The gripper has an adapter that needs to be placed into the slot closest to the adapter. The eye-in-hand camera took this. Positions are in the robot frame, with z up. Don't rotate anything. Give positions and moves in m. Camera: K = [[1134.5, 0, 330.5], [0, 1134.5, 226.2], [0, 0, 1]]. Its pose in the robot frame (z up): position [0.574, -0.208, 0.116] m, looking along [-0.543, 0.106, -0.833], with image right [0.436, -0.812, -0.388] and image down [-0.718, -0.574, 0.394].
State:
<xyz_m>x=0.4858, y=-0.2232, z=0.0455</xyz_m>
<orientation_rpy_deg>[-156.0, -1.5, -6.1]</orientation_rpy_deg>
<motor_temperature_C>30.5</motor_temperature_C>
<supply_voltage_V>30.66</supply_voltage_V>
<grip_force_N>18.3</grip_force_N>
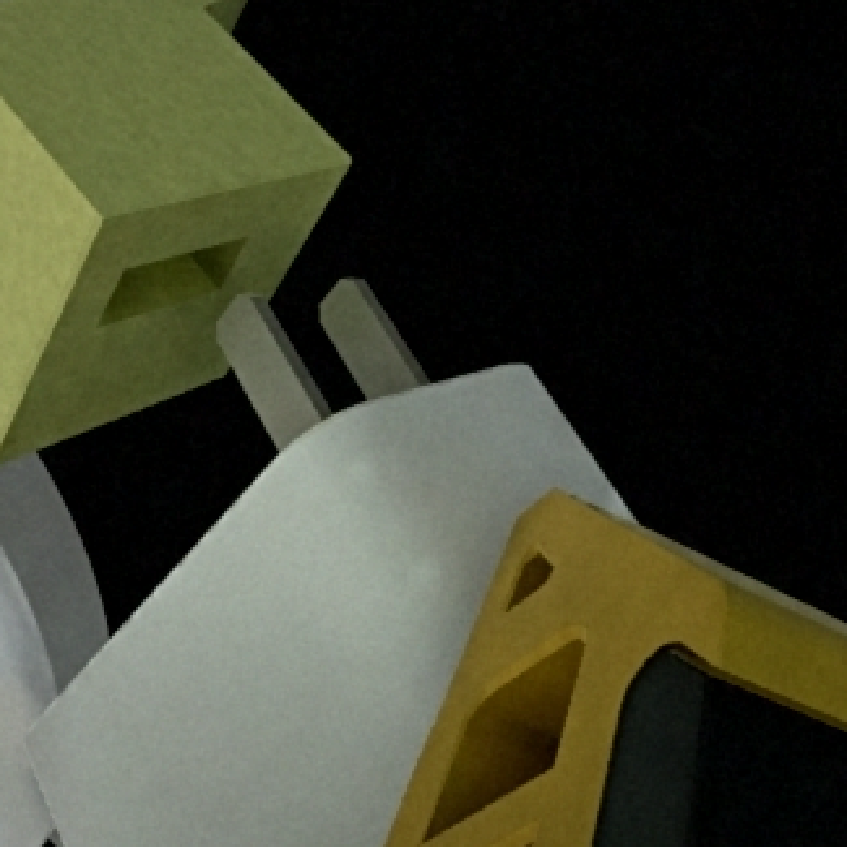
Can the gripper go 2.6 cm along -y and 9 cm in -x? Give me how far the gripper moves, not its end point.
x=-0.0900, y=-0.0260, z=0.0000

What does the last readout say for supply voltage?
30.66 V

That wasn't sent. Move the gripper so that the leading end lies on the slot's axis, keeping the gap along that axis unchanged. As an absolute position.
x=0.4836, y=-0.2208, z=0.0524
